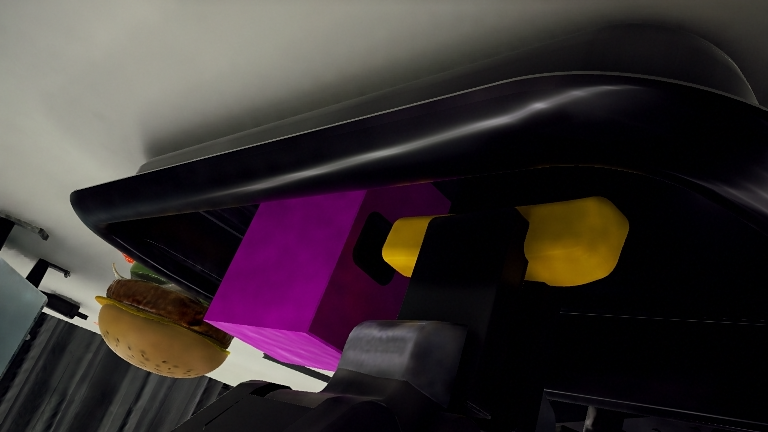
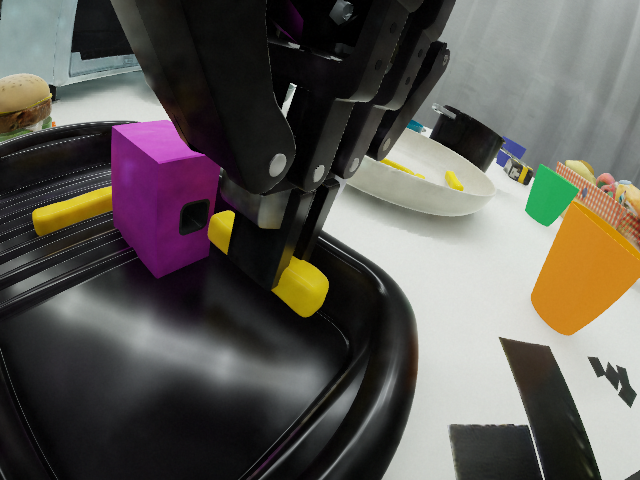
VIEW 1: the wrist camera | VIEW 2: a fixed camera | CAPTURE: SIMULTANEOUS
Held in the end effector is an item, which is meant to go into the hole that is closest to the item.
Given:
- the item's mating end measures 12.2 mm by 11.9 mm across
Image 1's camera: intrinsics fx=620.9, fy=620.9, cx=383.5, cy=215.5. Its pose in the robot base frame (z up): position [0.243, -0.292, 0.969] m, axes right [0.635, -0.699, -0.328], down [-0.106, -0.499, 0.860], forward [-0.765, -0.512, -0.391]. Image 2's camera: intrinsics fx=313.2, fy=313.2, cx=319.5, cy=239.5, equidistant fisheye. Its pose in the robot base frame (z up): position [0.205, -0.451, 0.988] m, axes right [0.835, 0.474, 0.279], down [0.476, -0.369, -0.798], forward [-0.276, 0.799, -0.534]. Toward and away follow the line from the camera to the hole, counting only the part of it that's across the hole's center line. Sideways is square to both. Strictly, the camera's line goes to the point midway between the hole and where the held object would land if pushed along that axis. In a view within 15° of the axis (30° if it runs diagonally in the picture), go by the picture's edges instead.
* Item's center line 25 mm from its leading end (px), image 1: [483, 245]

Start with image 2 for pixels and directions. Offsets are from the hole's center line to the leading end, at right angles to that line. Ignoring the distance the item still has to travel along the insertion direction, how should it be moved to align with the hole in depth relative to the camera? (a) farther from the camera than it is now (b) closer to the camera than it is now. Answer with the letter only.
b
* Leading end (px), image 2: [216, 221]

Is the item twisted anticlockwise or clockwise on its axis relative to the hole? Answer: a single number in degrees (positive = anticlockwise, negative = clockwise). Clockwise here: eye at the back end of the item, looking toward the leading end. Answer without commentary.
-2
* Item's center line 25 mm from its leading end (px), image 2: [259, 255]
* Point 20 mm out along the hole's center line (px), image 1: [441, 246]
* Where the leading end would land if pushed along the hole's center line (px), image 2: [201, 210]
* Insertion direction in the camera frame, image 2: [-0.78, -0.51, 0.35]
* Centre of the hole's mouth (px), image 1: [379, 248]
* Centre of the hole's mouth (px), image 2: [194, 217]
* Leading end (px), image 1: [396, 248]
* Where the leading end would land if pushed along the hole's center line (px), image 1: [367, 249]

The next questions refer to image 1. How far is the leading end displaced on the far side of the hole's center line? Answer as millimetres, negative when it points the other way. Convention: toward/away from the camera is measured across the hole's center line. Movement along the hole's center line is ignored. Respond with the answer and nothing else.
-4.2
